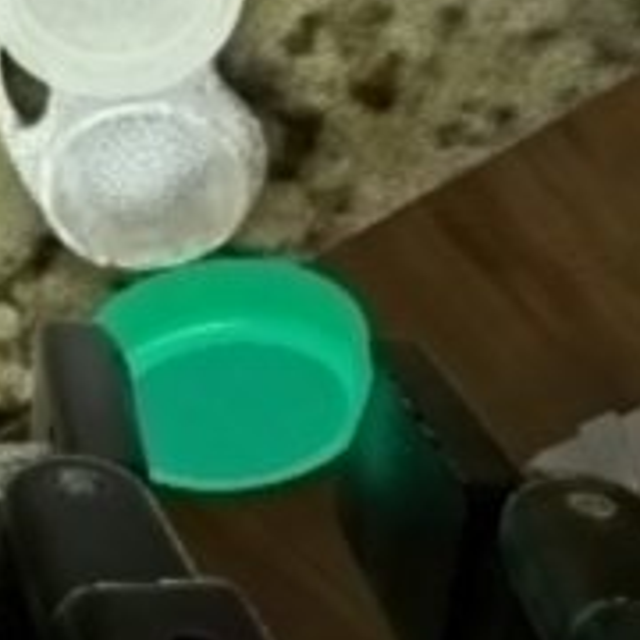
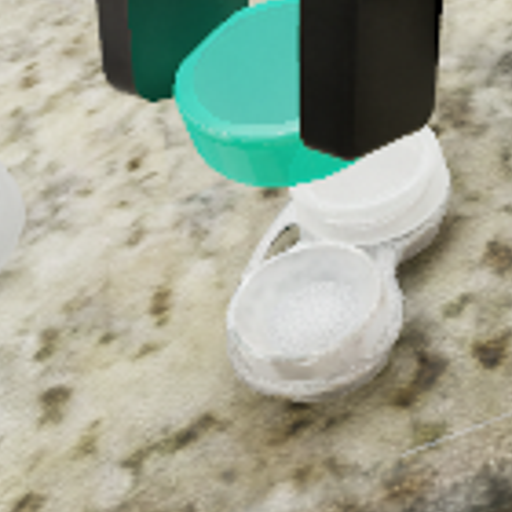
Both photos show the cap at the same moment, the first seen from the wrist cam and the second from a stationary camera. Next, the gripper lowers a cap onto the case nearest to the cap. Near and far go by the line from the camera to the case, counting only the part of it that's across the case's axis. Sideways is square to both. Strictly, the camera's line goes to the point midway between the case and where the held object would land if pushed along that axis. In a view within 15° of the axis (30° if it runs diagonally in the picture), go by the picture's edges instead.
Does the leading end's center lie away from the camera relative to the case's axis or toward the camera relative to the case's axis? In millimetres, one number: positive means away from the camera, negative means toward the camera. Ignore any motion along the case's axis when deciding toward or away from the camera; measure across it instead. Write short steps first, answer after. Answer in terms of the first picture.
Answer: The first picture: leading end at (221,352), case at (144,191)
The second picture: leading end at (299,106), case at (305,297)
Let g be the gap along the axis, d the offset away from the first picture's camera, and s the offset to the right in the first picture
s ≈ 8.7 mm
In the first picture it looks 17.7 mm out along the axis: 0.61 g + 0.79 d - 0.03 s = 17.7
In the second picture it looks 25.6 mm out along the axis: 0.72 g - 0.49 d - 0.49 s = 25.6
Solving: g = 37.3 mm, d = -6.1 mm
So: -6.1

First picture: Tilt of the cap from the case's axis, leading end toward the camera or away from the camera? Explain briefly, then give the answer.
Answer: If it were straight, the cap would be seen about 44° from end-on
It's seen about 51° from end-on
Its tail end leans 51 - 44 = 7° away from the camera, so its leading end points toward the camera
So: toward

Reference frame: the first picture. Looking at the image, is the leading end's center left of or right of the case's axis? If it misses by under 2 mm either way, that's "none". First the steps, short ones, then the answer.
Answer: Leading end at (221,352), case at (144,191)
Gap along the axis ≈ 37.1 mm
Pushed straight on, it lands at (211,151)
Its miss has a component of 68.2 px right
Scale that way ≈ 7.85 px/mm
Offset = 68.2 / 7.85 = 8.7 mm
So: right
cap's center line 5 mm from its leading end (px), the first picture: (226,388)
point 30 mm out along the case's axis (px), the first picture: (143,348)
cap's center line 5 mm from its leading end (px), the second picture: (288,80)
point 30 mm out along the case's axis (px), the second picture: (244,165)
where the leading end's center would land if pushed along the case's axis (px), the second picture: (364,278)

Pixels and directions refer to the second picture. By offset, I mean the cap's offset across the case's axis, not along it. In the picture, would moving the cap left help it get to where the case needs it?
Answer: Yes

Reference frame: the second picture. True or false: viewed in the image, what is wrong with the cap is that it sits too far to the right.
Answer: True
